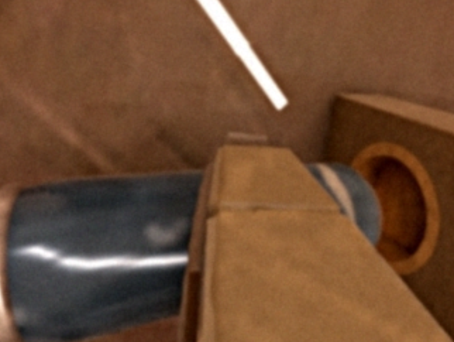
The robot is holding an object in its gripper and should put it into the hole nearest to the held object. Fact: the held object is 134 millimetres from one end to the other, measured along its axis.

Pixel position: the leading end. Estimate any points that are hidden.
(351, 213)

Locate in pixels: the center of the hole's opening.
(382, 207)

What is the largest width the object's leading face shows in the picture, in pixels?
85 px

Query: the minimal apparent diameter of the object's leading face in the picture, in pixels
56 px

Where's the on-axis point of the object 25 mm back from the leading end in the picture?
(311, 219)

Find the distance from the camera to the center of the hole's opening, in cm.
16.1 cm

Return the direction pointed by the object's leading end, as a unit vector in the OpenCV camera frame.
[0.89, -0.08, 0.45]

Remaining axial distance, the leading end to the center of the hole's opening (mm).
13.9 mm

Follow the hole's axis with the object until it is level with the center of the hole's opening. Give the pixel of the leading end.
(373, 209)

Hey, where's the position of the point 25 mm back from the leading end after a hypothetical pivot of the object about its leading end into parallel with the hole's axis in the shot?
(308, 220)

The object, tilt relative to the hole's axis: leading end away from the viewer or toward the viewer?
away

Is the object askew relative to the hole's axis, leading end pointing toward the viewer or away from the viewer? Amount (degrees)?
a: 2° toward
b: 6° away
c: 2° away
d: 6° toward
b

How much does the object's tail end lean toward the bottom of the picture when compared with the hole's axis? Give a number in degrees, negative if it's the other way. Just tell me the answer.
0

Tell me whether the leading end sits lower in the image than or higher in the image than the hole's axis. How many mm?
lower, 0.2 mm

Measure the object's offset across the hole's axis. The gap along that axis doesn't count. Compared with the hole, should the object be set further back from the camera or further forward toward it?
Further forward

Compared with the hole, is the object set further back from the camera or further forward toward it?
Further back

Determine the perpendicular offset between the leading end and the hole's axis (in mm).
7.0 mm
